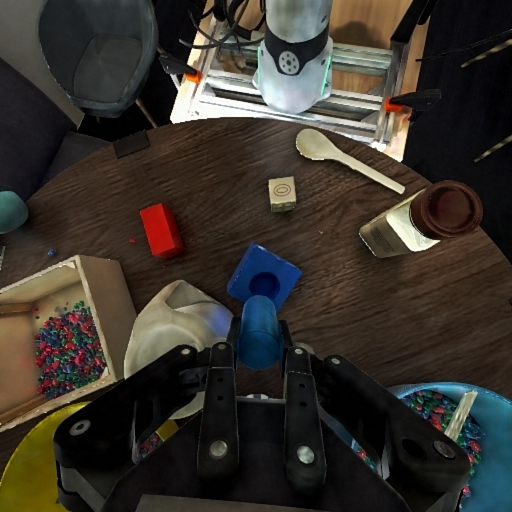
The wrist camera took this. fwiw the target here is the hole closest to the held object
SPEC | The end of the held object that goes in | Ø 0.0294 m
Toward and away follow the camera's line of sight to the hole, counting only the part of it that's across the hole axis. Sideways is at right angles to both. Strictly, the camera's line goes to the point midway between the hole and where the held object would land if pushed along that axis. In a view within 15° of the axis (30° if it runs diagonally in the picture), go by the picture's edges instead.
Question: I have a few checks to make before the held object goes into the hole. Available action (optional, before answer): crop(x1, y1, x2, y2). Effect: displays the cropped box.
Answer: crop(200, 260, 310, 370)
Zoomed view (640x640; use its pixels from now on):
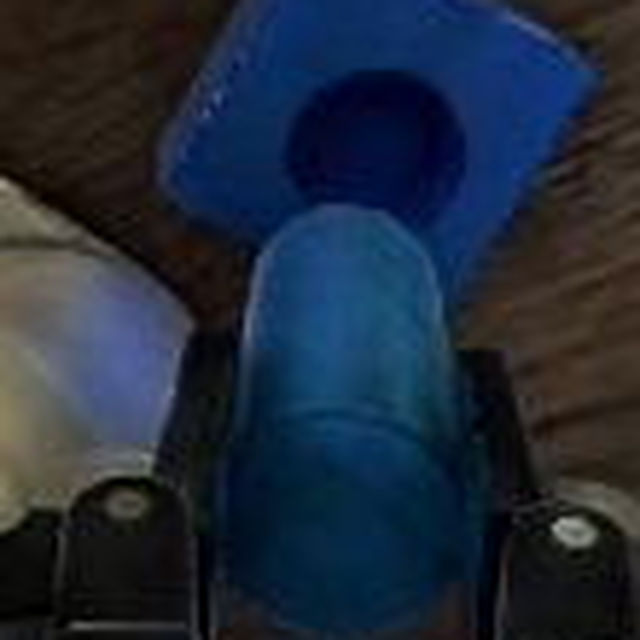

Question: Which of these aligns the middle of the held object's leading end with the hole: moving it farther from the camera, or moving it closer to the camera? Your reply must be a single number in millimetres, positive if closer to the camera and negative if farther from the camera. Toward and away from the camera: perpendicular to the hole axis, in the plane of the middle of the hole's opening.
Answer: 9.9

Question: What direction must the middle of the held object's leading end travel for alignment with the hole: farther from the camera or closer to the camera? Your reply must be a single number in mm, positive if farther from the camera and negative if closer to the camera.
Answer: -9.9

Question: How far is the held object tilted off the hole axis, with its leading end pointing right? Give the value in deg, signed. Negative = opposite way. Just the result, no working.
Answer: 8

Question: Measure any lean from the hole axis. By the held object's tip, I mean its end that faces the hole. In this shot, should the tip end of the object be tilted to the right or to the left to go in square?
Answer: It should be tilted to the left.
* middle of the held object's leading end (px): (345, 290)
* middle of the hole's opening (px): (375, 159)
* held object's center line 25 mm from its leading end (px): (343, 371)
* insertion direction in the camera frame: [-0.12, -0.19, 0.97]
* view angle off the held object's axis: 26°
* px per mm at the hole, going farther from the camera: 5.4
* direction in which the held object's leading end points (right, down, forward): [0.03, -0.21, 0.98]
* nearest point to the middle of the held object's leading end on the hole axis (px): (397, 206)
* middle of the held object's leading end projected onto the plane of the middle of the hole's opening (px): (328, 235)
